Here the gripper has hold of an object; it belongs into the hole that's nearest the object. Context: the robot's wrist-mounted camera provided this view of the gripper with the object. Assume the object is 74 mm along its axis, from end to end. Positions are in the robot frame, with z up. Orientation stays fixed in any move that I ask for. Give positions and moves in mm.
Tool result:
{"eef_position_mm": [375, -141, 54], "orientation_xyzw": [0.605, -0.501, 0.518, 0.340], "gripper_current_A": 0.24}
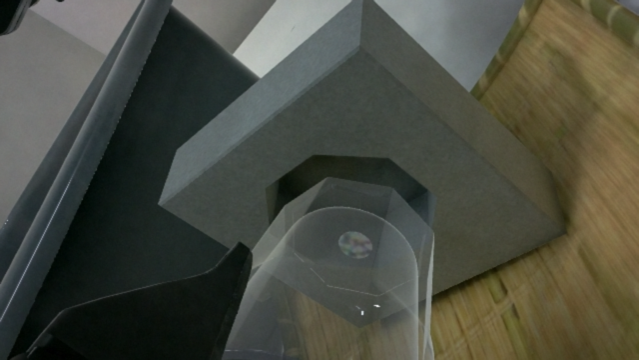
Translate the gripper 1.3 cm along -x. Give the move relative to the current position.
[-13, 0, 0]
